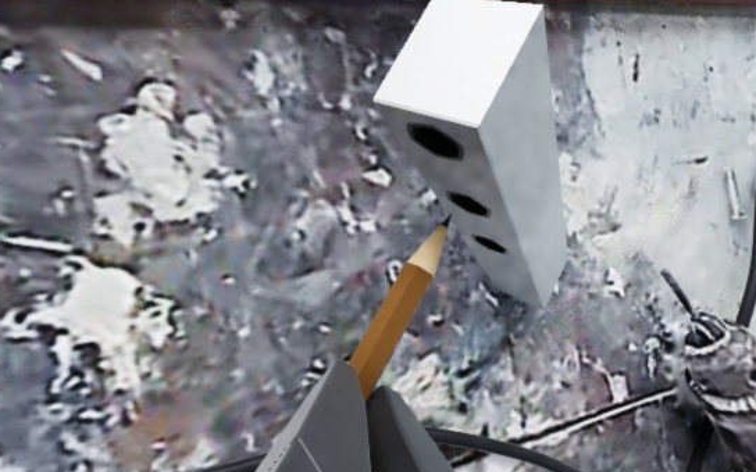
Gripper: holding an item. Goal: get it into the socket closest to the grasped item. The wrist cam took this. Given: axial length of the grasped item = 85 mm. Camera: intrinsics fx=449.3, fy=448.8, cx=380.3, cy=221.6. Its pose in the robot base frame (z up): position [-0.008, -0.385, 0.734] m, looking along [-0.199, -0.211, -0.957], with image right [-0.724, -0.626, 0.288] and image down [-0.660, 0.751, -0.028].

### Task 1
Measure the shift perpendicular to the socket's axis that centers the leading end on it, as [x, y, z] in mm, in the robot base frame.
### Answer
[-5.8, -1.1, -7.8]

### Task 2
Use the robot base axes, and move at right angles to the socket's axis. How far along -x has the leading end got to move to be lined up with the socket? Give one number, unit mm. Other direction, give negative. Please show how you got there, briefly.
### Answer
Move right ≈ 2.5 mm, along [-0.91, -0.18, 0.38]
Move farther from the camera ≈ 9.5 mm, along [-0.37, -0.07, -0.93]
x: 2.5 × -0.91 + 9.5 × -0.37 = -5.8 mm
=> 5.8

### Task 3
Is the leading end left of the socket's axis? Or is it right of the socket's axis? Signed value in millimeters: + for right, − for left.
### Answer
-2.5

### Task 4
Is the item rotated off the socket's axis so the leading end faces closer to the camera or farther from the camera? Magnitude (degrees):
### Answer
5 degrees farther

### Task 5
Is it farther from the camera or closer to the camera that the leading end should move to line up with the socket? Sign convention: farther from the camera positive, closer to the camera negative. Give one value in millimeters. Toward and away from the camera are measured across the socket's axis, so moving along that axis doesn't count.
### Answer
9.5

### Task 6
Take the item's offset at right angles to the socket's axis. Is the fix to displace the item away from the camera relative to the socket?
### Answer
Yes

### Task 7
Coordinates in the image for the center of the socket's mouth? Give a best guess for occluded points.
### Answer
(468, 204)

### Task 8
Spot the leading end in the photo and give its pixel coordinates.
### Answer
(451, 212)

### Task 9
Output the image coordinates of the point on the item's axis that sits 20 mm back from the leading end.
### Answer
(408, 291)

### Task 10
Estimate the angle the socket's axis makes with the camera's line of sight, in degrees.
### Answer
73

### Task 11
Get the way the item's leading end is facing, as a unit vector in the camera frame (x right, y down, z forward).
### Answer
[0.50, -0.83, 0.25]

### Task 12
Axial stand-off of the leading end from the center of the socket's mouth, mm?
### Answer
6.1 mm

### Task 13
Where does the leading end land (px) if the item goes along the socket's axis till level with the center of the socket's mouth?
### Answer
(464, 188)

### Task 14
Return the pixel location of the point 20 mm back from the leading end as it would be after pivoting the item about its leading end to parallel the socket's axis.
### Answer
(409, 292)

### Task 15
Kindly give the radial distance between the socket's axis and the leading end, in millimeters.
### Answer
9.8
